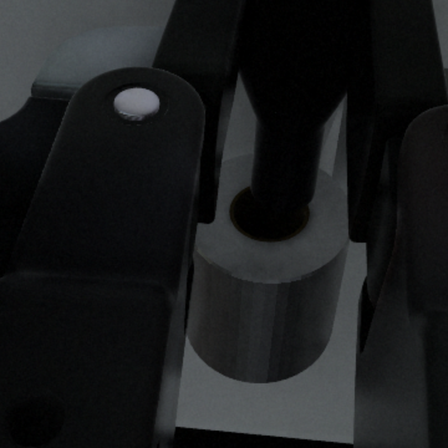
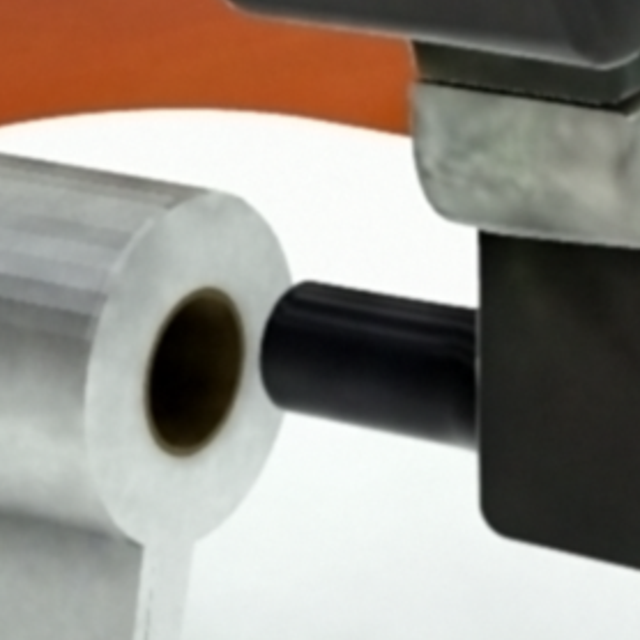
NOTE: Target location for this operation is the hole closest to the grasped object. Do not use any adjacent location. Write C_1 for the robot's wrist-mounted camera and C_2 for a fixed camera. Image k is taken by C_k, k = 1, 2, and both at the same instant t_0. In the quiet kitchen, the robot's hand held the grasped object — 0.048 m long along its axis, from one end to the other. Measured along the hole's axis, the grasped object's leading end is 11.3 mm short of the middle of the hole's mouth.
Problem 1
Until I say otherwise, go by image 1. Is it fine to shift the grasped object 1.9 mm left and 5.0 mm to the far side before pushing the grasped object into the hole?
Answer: Yes. It's already straight, so go ahead.
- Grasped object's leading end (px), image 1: (282, 188)
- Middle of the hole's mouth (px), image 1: (269, 211)
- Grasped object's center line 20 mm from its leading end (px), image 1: (293, 98)
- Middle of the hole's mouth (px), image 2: (195, 372)
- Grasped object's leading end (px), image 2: (295, 345)
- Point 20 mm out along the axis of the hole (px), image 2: (402, 415)
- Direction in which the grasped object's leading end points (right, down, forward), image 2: [-0.81, -0.16, 0.56]
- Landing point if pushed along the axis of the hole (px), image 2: (179, 322)
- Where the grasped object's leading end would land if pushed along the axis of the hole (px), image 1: (277, 233)
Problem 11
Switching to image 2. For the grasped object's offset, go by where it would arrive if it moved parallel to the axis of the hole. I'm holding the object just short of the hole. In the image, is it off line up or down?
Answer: up
